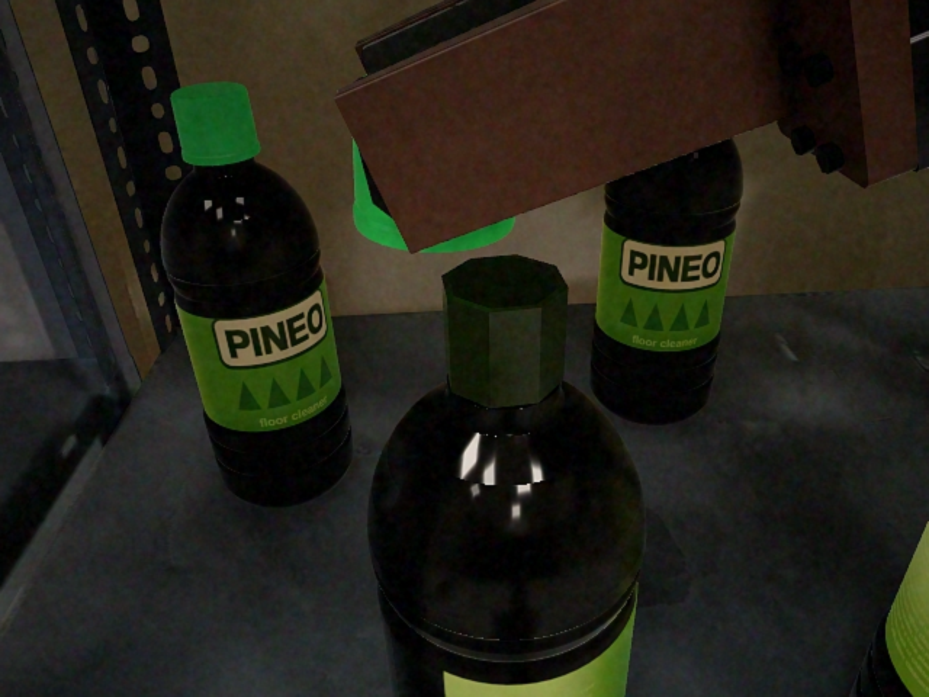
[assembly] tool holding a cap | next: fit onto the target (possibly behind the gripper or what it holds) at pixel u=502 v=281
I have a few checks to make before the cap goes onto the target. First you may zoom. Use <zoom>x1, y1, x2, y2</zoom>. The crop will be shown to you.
<zoom>270, 20, 730, 480</zoom>
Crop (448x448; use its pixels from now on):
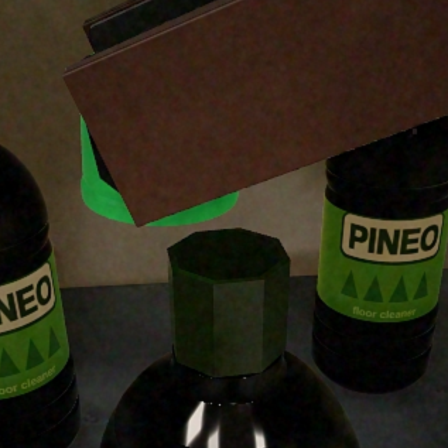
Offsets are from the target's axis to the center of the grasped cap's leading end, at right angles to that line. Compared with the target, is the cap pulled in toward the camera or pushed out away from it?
Pushed out
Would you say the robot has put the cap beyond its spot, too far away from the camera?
Yes
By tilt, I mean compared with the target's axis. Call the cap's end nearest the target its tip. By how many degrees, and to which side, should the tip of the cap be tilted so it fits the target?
3.4° to the right
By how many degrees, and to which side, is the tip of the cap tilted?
3.4° to the left
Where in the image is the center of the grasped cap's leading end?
(160, 193)
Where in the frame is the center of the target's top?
(226, 253)
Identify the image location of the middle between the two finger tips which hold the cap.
(113, 112)
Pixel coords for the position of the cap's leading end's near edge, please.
(158, 227)
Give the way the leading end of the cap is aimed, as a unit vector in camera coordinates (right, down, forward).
[-0.02, 0.84, 0.54]
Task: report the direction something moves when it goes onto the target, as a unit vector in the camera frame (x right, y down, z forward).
[0.04, 0.85, 0.53]
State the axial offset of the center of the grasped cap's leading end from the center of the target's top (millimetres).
11
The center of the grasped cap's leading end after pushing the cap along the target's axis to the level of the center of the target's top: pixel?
(163, 246)
